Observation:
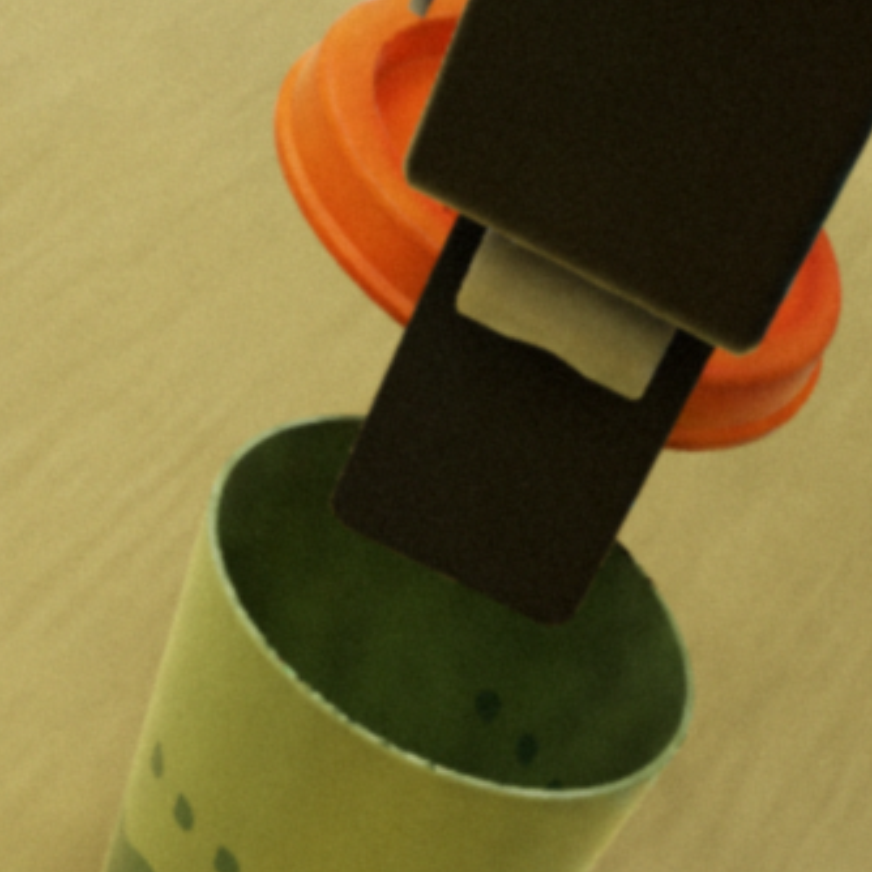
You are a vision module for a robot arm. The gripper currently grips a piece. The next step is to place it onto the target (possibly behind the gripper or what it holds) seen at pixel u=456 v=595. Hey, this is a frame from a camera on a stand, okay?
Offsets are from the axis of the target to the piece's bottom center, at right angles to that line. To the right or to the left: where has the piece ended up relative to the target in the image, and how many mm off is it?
To the left, 7.7 mm

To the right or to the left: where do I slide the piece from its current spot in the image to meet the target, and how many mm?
To the right, 7.7 mm

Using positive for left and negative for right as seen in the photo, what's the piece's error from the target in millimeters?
+7.7 mm

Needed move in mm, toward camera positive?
17.8 mm

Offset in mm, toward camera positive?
-17.8 mm

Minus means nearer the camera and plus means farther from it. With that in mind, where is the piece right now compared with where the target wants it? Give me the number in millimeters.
+17.8 mm

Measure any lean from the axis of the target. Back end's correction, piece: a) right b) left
b
